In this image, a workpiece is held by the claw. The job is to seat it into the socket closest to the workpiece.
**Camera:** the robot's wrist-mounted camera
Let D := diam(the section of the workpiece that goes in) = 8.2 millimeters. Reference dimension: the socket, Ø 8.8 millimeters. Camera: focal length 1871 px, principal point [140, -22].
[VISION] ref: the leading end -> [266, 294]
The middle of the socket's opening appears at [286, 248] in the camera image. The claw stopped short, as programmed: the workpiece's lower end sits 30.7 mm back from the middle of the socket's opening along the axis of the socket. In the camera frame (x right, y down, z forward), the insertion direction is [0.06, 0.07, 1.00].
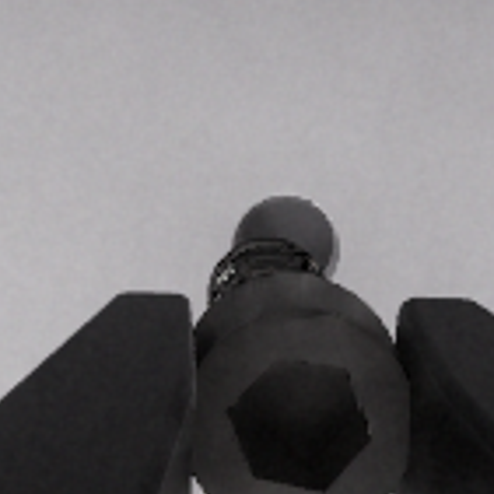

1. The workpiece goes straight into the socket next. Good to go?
Not yet. Swing the workpiece's rear end 3 degrees left and 8 degrees up in the image, pivoting on its leading end. Shift the workpiece 0.0020 m right and 0.0009 m up in the image. Then slide it straight in.
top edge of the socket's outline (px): [285, 195]
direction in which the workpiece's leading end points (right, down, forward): [0.00, -0.08, 1.00]
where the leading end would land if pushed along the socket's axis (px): [262, 258]
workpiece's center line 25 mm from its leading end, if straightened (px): [271, 339]
